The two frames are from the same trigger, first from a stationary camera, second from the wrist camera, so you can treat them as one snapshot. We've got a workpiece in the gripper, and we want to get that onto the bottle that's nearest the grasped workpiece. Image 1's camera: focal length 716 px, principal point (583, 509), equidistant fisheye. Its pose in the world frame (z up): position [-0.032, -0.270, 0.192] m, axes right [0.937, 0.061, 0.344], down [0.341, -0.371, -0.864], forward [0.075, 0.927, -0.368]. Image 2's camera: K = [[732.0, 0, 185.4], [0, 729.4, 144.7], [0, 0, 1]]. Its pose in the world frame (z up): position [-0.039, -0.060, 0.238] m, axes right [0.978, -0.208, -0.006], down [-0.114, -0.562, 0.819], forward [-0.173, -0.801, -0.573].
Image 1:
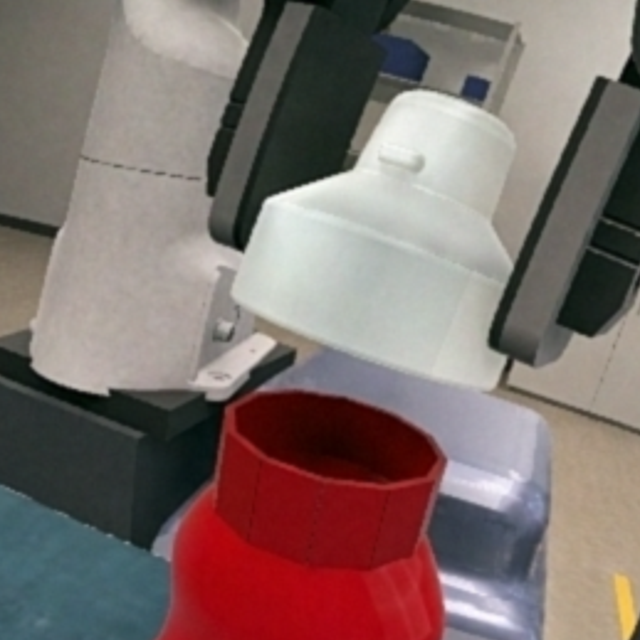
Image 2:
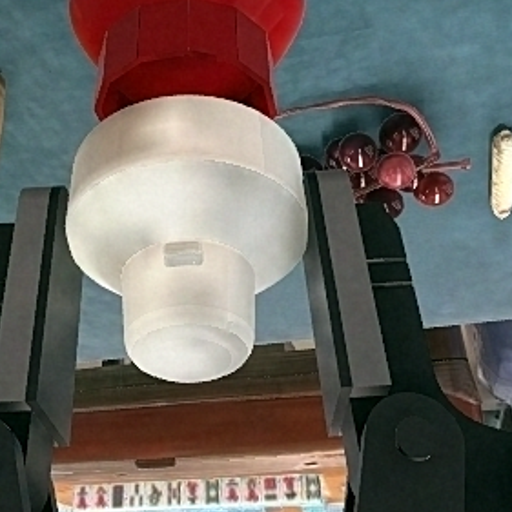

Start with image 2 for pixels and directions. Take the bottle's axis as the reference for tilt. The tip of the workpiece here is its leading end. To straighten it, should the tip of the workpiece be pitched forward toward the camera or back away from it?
The tip should be pitched forward toward the camera.
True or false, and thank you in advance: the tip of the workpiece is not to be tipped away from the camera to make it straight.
True
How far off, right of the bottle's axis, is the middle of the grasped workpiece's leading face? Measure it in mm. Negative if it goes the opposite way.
0.4
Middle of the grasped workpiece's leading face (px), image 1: (363, 339)
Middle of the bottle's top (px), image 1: (336, 432)
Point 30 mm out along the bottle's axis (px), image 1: (389, 242)
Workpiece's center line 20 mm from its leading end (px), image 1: (414, 211)
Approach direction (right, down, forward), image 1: [-0.34, 0.86, 0.37]
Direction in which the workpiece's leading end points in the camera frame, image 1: [-0.39, 0.89, 0.21]
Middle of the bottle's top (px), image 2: (185, 111)
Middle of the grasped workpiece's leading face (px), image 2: (187, 177)
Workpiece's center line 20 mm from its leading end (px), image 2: (188, 268)
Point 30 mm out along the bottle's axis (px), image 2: (184, 249)
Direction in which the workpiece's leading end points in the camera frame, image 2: [-0.01, -0.71, 0.70]
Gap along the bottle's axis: 15.3 mm
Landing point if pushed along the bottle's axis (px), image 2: (187, 111)
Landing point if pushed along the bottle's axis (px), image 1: (338, 434)
